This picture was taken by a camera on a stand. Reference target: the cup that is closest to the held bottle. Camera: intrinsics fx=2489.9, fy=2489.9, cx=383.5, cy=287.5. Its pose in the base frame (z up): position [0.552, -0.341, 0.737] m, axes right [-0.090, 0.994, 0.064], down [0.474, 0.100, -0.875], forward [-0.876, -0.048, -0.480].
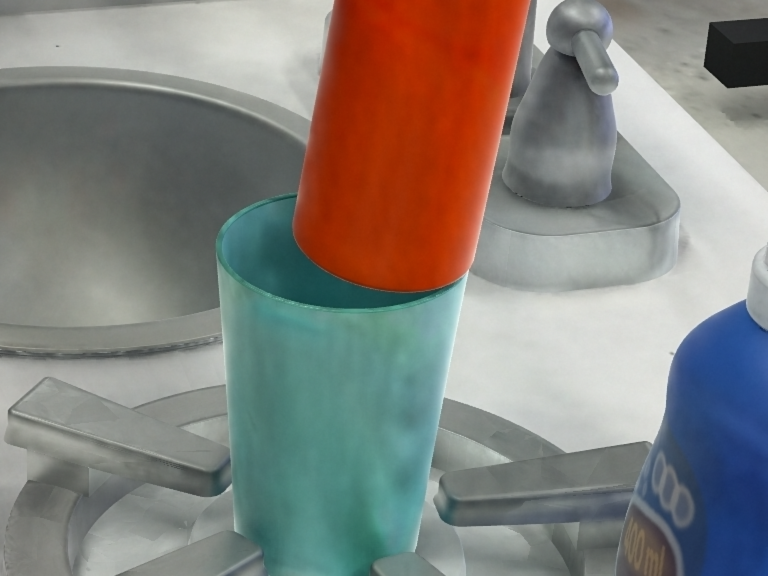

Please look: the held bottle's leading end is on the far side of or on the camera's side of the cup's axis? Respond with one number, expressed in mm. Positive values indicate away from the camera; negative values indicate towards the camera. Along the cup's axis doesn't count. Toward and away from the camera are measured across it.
-2.2
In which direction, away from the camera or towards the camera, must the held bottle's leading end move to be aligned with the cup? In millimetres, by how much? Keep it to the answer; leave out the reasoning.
Away, 2.2 mm
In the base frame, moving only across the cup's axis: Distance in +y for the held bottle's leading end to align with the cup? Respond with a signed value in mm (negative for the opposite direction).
-7.4
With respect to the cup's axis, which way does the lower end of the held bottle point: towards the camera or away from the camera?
Away
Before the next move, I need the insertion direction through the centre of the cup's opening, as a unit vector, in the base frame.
[0.00, 0.00, -1.00]
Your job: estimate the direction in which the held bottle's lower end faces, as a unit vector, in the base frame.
[-0.06, -0.11, -0.99]
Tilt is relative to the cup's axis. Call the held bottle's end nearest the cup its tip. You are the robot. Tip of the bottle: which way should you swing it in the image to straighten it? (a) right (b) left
a
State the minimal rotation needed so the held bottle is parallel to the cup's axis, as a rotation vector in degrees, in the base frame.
[6, -3, 0]
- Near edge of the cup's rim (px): x=338, y=307
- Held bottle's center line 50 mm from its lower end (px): x=430, y=8
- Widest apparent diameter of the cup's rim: 242 px
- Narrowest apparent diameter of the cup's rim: 113 px
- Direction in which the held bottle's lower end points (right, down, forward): [-0.17, 0.83, 0.53]
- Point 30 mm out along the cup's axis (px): x=352, y=105
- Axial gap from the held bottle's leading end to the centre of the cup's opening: 2.8 mm
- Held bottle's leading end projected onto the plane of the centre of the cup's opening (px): x=381, y=256
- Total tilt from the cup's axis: 7°
